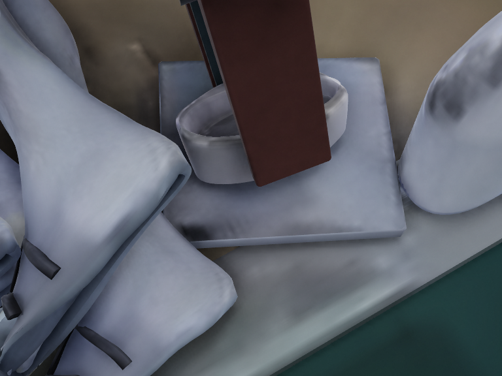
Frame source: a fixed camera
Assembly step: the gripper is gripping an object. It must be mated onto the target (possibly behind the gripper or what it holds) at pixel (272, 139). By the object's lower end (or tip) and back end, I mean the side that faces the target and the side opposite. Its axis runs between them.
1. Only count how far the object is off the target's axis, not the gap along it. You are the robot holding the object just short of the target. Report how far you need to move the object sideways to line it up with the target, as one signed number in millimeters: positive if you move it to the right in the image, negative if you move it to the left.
+1.7 mm
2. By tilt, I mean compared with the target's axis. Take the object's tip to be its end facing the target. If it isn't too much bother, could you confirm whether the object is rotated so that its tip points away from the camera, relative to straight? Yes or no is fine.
No
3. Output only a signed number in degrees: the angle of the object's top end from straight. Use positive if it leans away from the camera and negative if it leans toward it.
11
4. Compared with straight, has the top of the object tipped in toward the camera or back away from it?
It has tipped 11 degrees back away from the camera.
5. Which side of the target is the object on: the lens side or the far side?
the lens side
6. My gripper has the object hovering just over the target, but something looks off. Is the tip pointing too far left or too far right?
Too far right.
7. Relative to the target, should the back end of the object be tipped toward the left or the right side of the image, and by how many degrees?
Toward the right side, 5 degrees
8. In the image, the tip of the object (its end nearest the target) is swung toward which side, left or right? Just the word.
right
